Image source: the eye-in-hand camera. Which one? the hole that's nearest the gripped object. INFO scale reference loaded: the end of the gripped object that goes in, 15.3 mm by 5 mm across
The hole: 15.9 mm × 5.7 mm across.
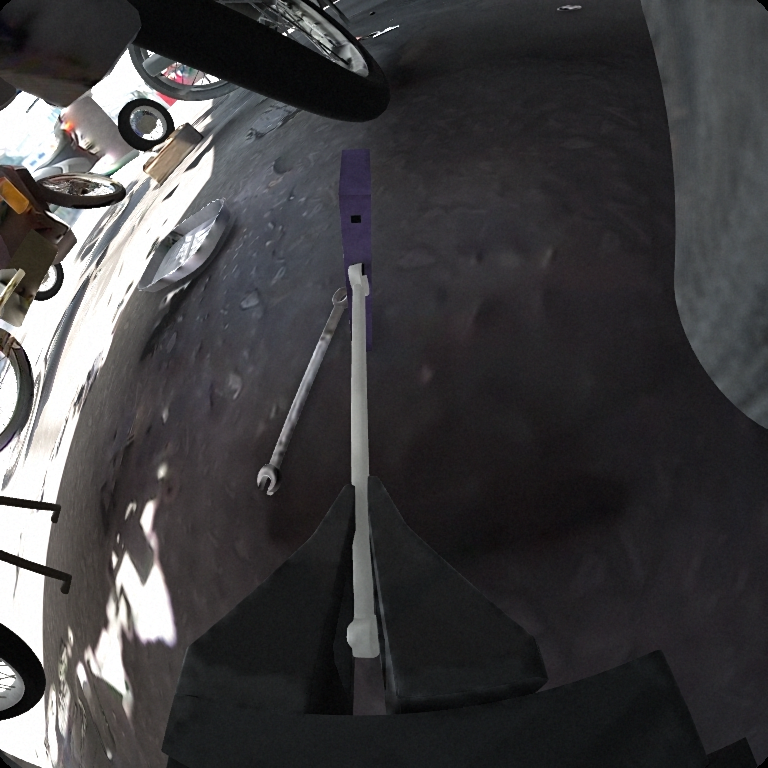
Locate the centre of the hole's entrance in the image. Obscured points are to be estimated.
(358, 275)

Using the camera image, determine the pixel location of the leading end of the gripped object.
(359, 270)

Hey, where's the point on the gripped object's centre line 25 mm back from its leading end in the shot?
(359, 306)

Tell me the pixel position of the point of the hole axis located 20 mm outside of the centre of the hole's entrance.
(358, 307)

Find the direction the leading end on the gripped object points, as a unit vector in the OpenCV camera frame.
[-0.04, -0.83, 0.56]

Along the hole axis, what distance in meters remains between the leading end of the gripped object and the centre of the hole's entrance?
0.0010 m

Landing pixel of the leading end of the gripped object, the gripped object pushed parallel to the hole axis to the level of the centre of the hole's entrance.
(359, 268)

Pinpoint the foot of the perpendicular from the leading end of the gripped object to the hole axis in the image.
(358, 276)

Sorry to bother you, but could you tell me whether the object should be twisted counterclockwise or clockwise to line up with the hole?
Clockwise

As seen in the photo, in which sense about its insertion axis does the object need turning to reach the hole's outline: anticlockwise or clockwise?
clockwise

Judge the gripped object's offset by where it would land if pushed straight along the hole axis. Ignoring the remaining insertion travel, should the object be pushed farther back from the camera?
Yes.

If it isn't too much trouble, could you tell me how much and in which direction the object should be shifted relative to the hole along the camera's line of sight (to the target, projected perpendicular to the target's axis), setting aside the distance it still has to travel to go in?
4.5 mm away from the camera

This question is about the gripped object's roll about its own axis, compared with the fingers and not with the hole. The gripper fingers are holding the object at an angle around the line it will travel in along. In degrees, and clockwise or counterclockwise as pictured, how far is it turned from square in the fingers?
18 degrees, counterclockwise

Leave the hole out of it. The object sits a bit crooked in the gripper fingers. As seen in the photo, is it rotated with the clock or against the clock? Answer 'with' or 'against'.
against

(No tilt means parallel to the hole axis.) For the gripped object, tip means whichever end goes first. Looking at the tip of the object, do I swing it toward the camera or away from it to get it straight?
Toward

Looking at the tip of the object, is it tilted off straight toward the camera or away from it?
Away

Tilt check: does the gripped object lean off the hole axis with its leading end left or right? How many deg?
0°
